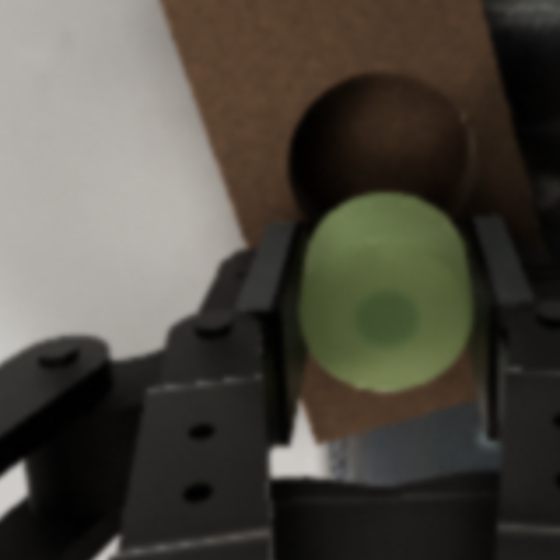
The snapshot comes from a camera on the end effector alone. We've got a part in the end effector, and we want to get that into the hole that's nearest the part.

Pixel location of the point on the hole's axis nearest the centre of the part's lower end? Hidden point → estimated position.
[384, 174]

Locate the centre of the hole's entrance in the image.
[383, 165]

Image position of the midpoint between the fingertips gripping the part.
[386, 284]

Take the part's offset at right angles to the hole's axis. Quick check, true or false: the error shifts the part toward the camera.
False

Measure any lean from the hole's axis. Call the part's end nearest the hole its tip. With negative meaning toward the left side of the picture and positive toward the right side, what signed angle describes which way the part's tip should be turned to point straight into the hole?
-4°

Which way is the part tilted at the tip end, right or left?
Right

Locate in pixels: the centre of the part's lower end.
[386, 267]

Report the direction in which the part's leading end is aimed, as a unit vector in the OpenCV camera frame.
[-0.02, -0.32, 0.95]

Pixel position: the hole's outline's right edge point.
[476, 149]

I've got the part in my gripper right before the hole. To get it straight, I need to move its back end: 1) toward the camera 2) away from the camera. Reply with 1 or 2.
1

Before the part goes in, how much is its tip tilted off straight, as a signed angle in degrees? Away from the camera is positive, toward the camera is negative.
-3°

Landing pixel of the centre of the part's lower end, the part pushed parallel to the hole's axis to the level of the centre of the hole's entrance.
[384, 255]
